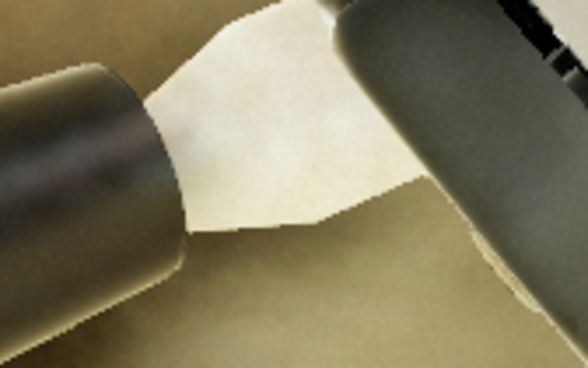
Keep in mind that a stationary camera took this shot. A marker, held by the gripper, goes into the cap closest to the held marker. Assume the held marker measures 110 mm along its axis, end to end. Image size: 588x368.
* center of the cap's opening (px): (127, 170)
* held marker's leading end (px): (146, 177)
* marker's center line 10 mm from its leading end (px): (274, 121)
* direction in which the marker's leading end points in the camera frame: [-0.84, 0.36, -0.41]
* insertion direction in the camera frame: [-0.85, 0.34, -0.40]
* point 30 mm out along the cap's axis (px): (511, 14)
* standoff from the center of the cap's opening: 2 mm
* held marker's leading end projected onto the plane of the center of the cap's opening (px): (124, 186)
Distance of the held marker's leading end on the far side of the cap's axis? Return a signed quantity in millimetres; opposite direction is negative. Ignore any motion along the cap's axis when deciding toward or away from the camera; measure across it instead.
2
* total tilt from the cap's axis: 1°
